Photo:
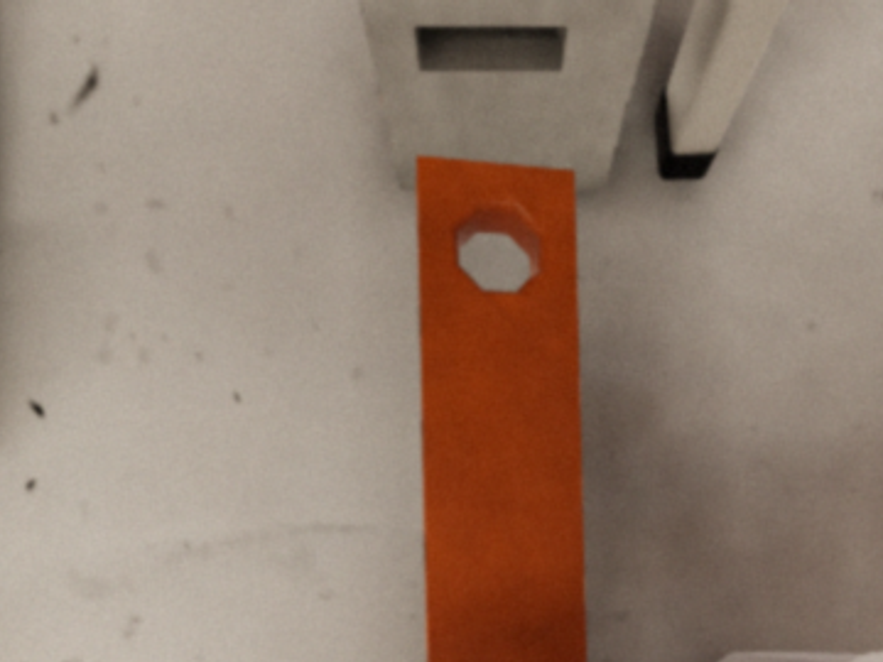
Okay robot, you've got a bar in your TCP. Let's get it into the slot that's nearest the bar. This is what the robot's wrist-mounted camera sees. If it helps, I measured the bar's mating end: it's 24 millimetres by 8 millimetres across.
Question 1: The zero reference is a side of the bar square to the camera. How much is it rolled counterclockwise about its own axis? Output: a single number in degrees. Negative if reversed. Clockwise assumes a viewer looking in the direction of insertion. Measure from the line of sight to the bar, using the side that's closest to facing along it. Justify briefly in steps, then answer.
Across its leading end, its midline runs from (416,171) to (568,185)
Square to the camera, that would run from (416,178) to (570,178)
So it's rolled about 8° clockwise
=> -8

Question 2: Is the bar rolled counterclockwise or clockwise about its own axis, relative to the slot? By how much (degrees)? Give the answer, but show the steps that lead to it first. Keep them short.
Across its leading end, its midline runs from (416,171) to (568,185)
Matched to the slot, that would run from (416,177) to (570,179)
So it's rolled about 7° clockwise
=> Clockwise, 7 deg

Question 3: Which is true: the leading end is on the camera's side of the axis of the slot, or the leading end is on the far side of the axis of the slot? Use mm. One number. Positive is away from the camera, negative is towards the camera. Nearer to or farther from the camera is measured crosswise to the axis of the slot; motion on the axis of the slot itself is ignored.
-9.5

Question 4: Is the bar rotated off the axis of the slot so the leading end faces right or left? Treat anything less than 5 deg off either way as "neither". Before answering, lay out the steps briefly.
Leading end at (494,178)
50 mm back along its center line: (501,498)
If it were straight, that would be at (506,498)
The difference has a component of 5.3 px left
At about 6.46 px/mm, that's 5.3 / 6.46 = 0.8 mm
Its tail end leans asin(0.8 / 50) = 1° that way, so its leading end points right
=> neither

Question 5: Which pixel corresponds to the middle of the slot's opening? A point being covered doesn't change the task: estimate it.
(490,49)

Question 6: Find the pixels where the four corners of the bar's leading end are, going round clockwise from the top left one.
(416,153), (575,169), (563,200), (415,187)

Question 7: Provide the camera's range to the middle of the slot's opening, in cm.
14.6 cm

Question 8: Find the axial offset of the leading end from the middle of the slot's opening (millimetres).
28.2 mm

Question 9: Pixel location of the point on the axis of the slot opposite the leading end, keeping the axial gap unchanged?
(497,213)
